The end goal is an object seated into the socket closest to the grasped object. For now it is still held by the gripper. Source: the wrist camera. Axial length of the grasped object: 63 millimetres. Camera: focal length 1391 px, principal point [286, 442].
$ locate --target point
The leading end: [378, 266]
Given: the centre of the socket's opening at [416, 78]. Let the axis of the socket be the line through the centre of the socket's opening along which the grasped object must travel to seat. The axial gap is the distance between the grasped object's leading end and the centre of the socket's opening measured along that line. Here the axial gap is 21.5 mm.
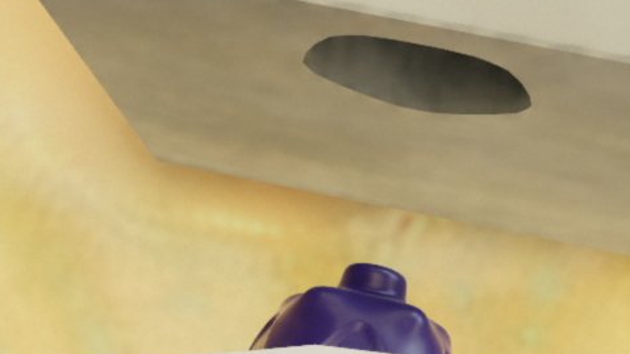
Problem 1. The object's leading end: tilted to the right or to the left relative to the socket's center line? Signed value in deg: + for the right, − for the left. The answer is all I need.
1
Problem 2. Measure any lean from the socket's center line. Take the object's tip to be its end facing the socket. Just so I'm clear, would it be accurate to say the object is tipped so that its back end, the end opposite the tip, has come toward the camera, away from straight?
Yes
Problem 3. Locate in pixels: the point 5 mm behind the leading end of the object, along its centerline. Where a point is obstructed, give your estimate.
[367, 311]
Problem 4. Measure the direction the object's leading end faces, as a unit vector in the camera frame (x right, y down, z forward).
[0.23, -0.97, 0.05]
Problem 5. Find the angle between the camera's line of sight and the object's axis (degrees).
79°
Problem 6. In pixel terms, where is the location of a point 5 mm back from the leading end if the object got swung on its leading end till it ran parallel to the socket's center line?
[368, 311]
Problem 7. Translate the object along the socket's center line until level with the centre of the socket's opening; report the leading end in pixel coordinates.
[419, 74]
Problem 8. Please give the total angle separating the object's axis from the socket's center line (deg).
3°
